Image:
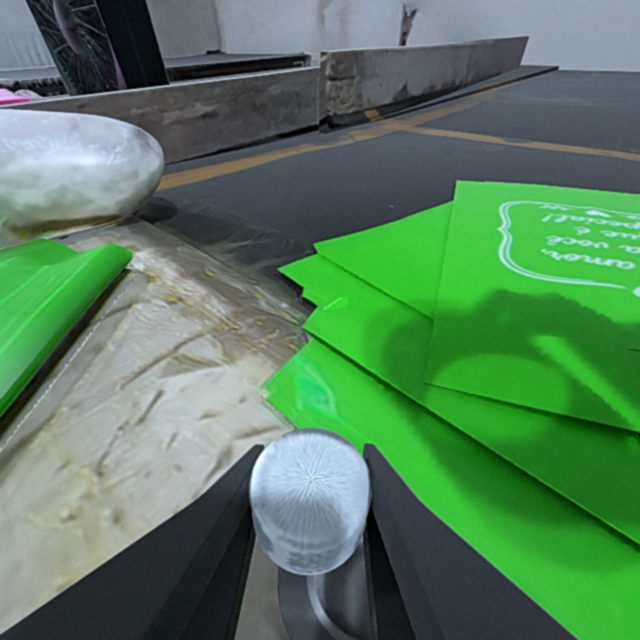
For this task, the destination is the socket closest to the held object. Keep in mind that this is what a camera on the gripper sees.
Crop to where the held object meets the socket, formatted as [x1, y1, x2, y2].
[180, 340, 480, 640]
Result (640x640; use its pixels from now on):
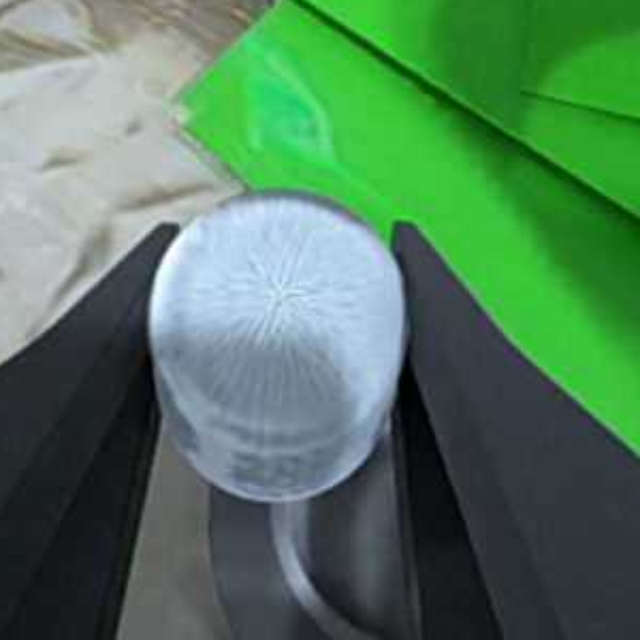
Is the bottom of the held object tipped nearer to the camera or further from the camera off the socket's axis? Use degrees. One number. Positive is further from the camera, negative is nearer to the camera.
1
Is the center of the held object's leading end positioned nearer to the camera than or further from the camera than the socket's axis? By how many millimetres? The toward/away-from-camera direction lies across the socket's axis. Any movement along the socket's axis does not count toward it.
Further, 7 mm
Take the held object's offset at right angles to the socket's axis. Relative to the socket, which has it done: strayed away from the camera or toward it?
away
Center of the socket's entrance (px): (392, 495)
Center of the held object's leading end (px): (277, 357)
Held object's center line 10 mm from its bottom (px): (278, 324)
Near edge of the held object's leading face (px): (266, 501)
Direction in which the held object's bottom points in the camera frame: [-0.03, 0.76, 0.65]
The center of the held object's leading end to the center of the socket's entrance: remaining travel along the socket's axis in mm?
Unclear from nearly end-on: about 24 to 39 mm. A look from the side would settle it.
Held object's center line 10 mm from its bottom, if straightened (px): (273, 323)
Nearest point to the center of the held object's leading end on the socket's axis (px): (405, 419)
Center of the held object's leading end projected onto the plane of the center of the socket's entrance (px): (286, 440)
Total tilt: 4°
